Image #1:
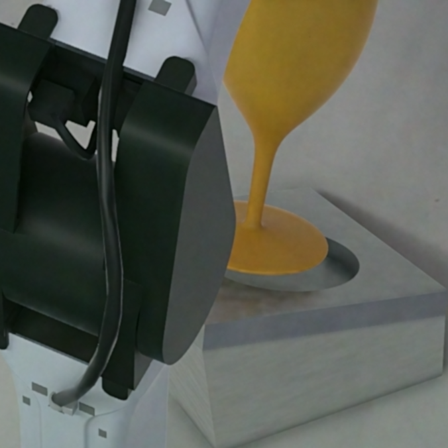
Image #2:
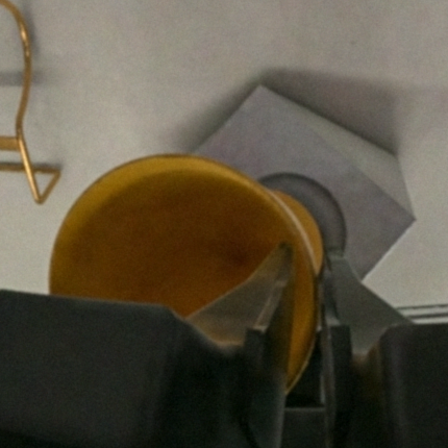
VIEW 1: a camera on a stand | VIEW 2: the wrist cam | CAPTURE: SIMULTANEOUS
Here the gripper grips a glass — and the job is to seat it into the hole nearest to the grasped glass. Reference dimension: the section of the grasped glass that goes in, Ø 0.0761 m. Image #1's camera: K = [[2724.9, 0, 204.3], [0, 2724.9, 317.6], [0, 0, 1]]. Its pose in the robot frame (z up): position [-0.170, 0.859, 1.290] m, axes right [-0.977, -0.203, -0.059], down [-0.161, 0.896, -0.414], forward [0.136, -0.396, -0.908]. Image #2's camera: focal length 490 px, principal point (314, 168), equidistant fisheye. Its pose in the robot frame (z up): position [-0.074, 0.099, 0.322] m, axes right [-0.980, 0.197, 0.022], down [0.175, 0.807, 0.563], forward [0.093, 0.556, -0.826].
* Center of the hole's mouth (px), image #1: (279, 257)
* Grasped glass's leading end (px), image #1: (250, 238)
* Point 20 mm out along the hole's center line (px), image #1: (283, 220)
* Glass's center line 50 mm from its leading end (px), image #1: (265, 145)
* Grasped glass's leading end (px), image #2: (260, 250)
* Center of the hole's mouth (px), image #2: (283, 234)
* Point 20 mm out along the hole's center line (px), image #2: (277, 234)
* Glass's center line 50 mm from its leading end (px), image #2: (244, 259)
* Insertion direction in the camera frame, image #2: [0.11, 0.12, 0.99]
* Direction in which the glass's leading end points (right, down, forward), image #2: [0.05, 0.08, 1.00]
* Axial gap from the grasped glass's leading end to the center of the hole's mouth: 10.9 mm
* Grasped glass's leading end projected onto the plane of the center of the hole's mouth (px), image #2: (263, 250)
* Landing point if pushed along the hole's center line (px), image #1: (247, 259)
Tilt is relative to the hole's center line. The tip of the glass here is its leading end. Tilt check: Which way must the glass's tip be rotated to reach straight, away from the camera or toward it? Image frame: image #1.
The tip must be rotated 3° toward the camera.
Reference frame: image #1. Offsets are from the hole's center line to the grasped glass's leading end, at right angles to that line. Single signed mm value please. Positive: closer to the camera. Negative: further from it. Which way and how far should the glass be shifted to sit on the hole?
-6.0
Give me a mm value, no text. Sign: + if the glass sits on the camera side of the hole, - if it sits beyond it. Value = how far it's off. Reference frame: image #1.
6.0
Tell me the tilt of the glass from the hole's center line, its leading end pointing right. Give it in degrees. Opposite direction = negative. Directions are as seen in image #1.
-3
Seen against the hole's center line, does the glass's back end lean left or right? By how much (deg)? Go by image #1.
Right, 3 deg
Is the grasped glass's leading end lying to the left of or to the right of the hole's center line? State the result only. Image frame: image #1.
Left
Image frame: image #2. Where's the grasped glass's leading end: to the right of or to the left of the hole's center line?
Left
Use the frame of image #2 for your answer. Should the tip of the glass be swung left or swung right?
It should be swung right.
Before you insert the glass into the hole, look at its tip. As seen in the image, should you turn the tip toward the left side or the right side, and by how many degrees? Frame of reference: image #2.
The right side, 4 degrees
